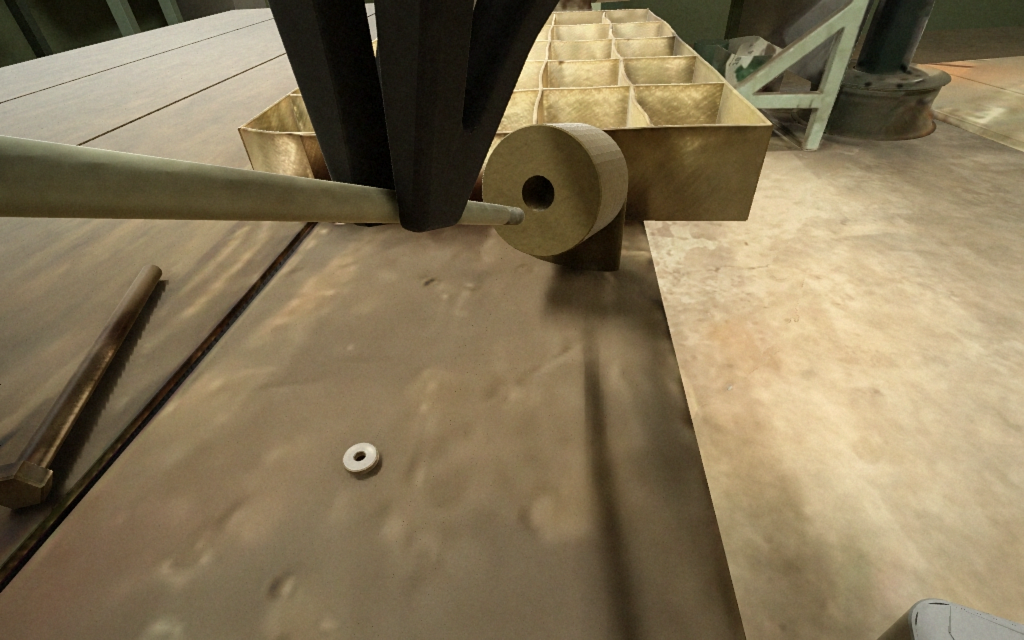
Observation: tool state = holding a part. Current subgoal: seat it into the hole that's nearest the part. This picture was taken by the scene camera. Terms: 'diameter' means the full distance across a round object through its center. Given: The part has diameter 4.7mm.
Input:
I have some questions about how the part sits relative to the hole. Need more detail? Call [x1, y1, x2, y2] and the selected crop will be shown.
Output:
[450, 140, 580, 270]
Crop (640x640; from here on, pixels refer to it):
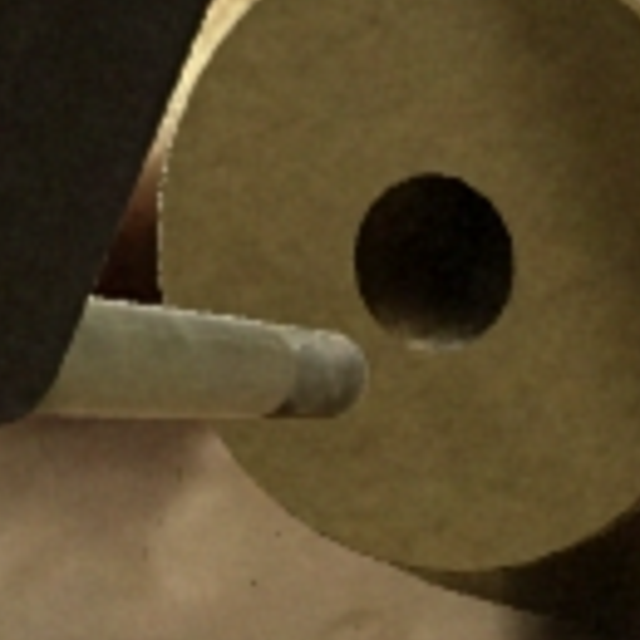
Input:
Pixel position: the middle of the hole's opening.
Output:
[433, 263]
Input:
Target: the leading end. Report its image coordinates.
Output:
[337, 376]
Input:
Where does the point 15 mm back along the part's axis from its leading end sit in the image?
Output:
[255, 370]
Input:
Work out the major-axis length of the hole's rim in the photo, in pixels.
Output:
179
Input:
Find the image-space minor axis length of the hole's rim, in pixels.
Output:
160
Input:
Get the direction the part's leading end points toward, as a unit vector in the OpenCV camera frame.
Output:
[0.28, -0.18, 0.94]
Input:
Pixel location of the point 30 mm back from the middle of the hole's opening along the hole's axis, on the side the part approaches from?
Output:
[195, 341]
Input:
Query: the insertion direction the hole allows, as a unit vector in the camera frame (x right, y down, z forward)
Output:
[0.43, -0.34, 0.84]
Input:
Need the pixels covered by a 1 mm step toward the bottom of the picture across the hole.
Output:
17.4
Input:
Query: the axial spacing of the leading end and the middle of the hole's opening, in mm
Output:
13.0
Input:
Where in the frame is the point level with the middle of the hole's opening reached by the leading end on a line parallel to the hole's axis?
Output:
[428, 340]
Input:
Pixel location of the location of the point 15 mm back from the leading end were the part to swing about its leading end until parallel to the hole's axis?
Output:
[212, 425]
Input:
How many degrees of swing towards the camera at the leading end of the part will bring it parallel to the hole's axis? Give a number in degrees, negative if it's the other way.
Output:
+12
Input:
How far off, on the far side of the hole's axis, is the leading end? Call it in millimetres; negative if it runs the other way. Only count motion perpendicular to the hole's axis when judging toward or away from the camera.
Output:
+1.8
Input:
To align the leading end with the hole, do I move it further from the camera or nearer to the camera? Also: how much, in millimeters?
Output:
1.8 mm nearer
